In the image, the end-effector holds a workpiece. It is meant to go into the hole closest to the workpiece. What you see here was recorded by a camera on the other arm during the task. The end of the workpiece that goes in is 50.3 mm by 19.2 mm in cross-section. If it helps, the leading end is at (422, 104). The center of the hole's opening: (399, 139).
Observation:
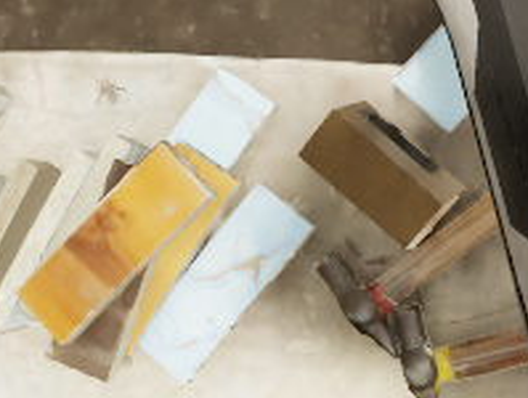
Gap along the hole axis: 32 mm
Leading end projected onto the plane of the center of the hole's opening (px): (391, 141)
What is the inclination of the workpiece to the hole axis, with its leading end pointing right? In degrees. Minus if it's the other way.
-2.7
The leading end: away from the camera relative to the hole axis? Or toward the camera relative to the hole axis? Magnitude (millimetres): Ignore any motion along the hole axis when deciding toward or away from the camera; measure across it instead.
Unclear from this view: probably between 22 mm toward and 5 mm away. I'd look again from closer, or from another side.
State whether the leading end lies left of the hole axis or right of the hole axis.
Left
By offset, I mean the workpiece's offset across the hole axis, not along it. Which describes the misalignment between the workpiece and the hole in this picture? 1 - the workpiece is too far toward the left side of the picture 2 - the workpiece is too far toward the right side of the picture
1
